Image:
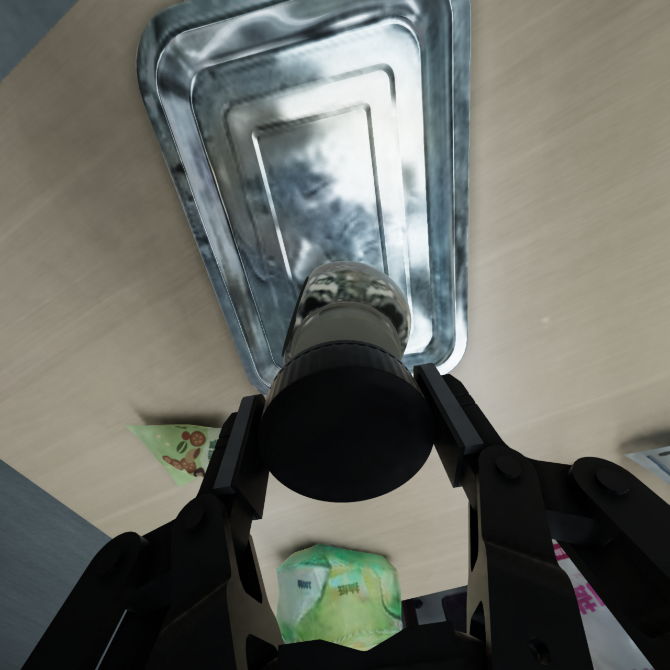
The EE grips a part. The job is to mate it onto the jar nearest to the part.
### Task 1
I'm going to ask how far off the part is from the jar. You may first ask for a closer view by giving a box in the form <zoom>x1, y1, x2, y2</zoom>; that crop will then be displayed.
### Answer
<zoom>180, 290, 450, 560</zoom>
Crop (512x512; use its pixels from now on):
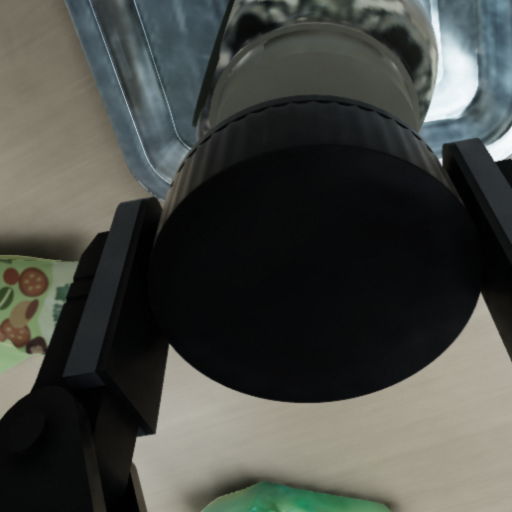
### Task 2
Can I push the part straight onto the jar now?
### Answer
Not yet. Tilt the part's rear end 3° left, pivoting on its leading end. Move the part 2.2 mm right and 4.1 mm to the near side. Then slide it straight on.
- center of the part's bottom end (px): (309, 223)
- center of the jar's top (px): (316, 148)
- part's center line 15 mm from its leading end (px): (314, 273)
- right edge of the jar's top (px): (419, 145)
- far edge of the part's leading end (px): (312, 326)
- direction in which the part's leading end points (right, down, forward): [-0.04, -0.38, 0.92]
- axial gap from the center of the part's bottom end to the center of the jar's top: 26.1 mm
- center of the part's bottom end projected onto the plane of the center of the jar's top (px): (308, 161)
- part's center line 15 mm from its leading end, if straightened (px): (309, 273)
